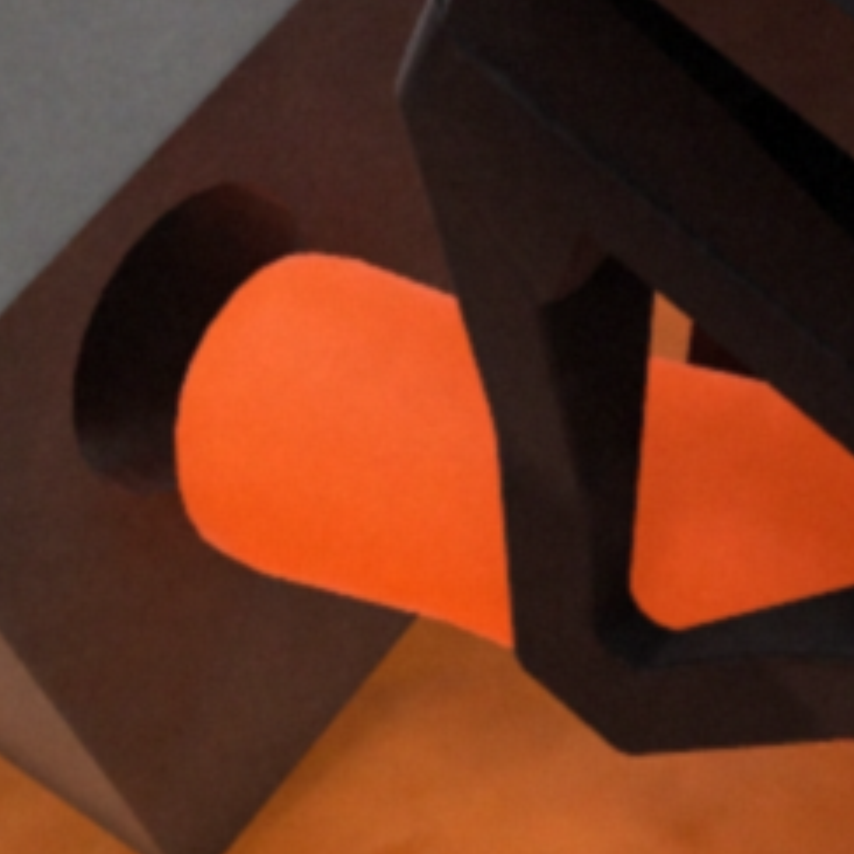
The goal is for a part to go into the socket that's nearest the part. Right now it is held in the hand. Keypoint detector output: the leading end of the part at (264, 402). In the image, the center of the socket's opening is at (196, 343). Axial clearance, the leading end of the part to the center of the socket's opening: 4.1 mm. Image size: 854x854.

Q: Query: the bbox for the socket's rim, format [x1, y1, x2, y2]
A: [71, 182, 309, 497]

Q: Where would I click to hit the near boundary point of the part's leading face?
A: (181, 359)

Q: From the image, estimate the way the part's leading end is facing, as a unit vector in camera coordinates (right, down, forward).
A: [-0.79, -0.28, 0.55]

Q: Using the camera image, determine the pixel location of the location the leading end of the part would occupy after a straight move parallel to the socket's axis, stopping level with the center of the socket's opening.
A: (236, 387)

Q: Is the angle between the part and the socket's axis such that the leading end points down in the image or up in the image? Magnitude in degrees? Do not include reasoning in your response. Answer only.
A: down, 8 degrees

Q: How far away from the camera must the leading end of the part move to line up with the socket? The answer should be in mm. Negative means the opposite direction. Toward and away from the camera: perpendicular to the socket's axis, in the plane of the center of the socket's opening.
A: -10

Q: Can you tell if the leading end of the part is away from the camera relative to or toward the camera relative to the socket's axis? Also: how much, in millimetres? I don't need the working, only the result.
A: away, 10 mm

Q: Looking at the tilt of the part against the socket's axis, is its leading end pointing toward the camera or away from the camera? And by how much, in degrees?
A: away, 3 degrees

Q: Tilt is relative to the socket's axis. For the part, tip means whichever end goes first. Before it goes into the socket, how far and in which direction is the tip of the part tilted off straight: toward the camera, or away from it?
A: 3° away from the camera
